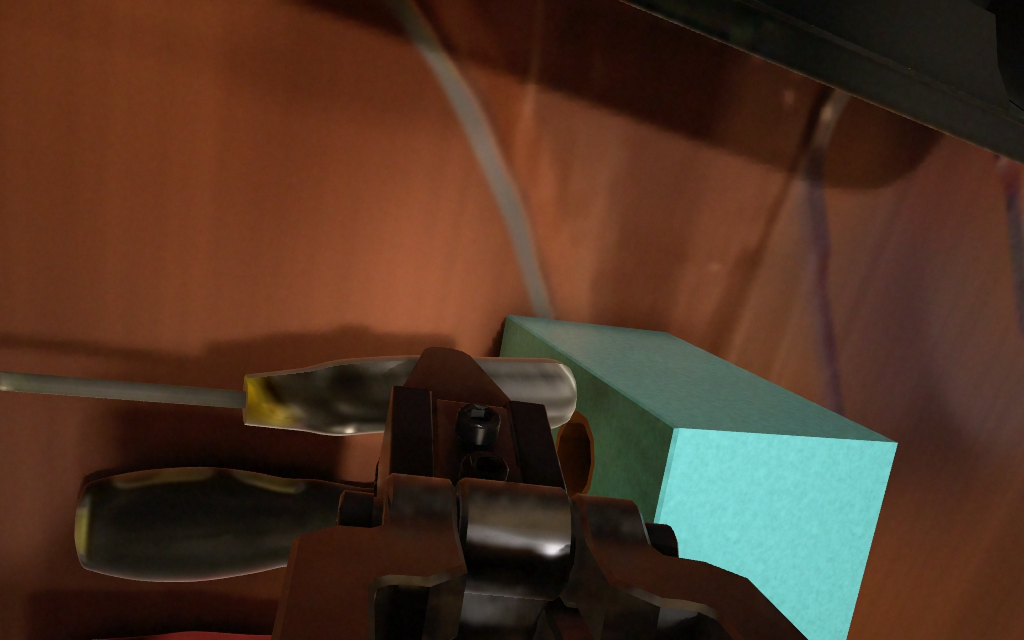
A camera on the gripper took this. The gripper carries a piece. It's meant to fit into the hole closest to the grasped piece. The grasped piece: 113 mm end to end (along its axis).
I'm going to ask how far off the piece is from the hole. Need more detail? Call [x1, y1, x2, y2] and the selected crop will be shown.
[350, 190, 720, 560]
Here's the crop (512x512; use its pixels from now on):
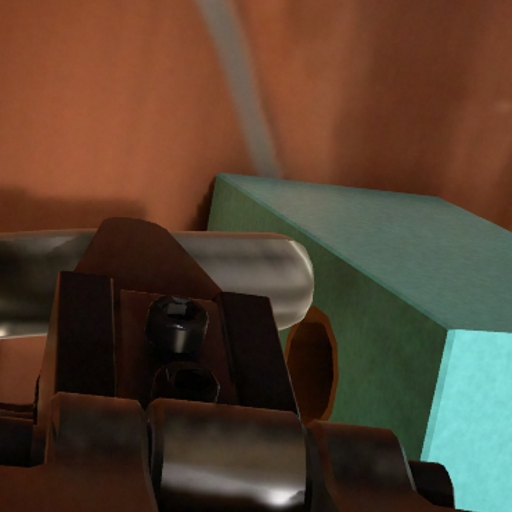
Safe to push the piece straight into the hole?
Not yet. Tilt the piece's rear end 4 degrees toward the top of the picture, pivoting on its leading end. Move the piece 11.8 mm toward the bottom of the picture and 10.8 mm further from the camera. Then push it straight in.
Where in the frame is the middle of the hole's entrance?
(308, 371)
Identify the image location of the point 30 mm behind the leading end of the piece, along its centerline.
(75, 279)
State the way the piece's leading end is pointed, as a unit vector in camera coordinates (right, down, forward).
[0.92, 0.04, 0.39]
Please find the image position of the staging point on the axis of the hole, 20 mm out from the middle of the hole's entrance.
(172, 365)
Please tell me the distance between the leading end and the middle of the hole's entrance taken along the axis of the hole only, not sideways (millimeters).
7.1 mm
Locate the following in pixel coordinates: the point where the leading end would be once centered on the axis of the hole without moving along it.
(262, 369)
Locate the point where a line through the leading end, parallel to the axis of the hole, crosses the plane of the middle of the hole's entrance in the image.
(349, 286)
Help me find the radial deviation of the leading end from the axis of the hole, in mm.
16.0 mm
